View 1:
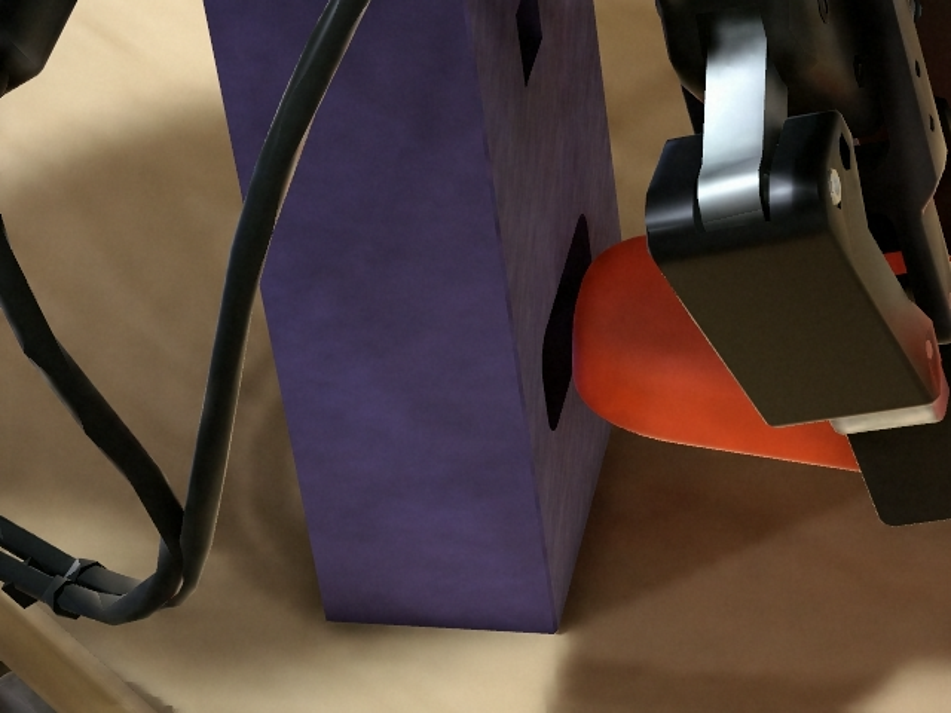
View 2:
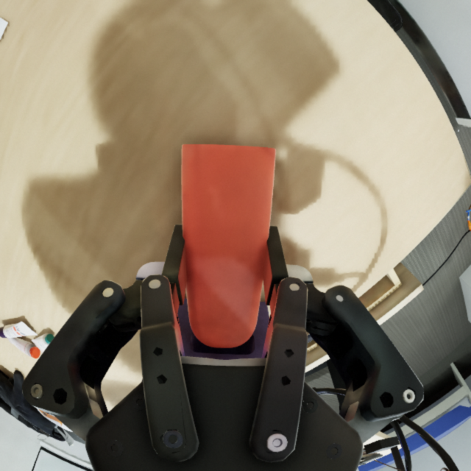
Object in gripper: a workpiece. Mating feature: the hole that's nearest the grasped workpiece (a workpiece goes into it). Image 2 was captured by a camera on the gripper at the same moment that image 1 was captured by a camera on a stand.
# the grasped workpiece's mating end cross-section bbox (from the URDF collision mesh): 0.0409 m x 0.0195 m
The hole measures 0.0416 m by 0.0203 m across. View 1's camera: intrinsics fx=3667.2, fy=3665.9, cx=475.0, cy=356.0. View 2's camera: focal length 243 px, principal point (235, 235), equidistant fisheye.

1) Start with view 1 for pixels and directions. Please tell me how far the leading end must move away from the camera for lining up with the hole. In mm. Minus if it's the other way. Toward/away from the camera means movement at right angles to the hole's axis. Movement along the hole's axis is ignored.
0.3

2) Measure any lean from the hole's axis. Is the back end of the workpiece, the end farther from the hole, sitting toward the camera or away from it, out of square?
Away from it
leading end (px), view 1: (577, 321)
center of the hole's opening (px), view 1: (568, 320)
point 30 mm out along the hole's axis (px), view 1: (742, 327)
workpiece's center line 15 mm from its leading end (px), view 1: (664, 333)
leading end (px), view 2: (222, 340)
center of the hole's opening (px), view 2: (222, 341)
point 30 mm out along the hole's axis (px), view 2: (223, 308)
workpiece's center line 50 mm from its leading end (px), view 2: (224, 272)
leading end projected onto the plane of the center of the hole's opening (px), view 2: (222, 341)
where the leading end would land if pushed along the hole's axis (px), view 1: (567, 321)
